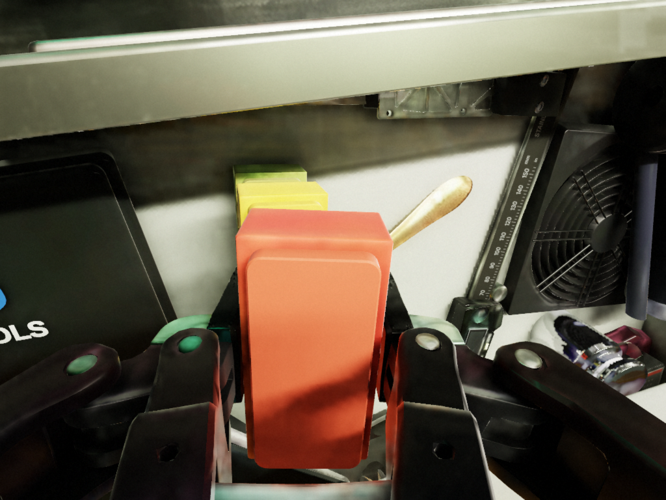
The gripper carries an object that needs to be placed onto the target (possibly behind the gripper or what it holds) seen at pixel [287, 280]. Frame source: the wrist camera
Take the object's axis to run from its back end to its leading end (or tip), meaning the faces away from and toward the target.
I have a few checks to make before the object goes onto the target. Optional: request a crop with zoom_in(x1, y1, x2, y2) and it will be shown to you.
zoom_in(60, 50, 450, 440)
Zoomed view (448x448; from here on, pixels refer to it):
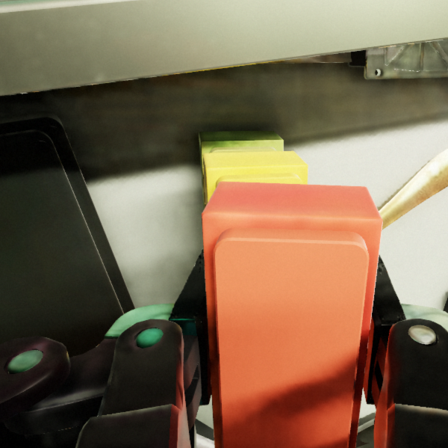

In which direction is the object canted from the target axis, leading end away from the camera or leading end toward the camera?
away

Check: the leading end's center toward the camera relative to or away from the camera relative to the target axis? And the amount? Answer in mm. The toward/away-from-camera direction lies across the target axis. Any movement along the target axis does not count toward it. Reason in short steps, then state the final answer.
Leading end at [289, 308], target at [261, 264]
Gap along the axis ≈ 38.6 mm
Pushed straight on, it lands at [263, 242]
Its miss has a component of 19.7 px toward the camera
Scale that way ≈ 2.73 px/mm
Offset = 19.7 / 2.73 = 7.2 mm
So: toward, 7.2 mm

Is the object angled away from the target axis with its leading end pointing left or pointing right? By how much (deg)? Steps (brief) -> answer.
Leading end at [289, 308]
20 mm back along its center line: [287, 364]
If it were straight, that would be at [311, 363]
The difference has a component of 22.7 px left
At about 5.0 px/mm, that's 22.7 / 5.0 = 4.5 mm
Its back end leans asin(4.5 / 20) = 13° that way, so its leading end points right
So: right, 13 deg

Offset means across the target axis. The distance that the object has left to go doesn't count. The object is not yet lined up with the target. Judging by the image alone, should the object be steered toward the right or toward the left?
Toward the left

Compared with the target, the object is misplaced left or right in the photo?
Right

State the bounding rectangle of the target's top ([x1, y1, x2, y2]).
[214, 175, 305, 343]

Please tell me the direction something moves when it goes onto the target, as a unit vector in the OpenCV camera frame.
[-0.27, -0.39, 0.88]

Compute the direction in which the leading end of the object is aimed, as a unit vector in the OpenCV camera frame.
[-0.03, -0.40, 0.92]

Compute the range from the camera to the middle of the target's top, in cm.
14.5 cm
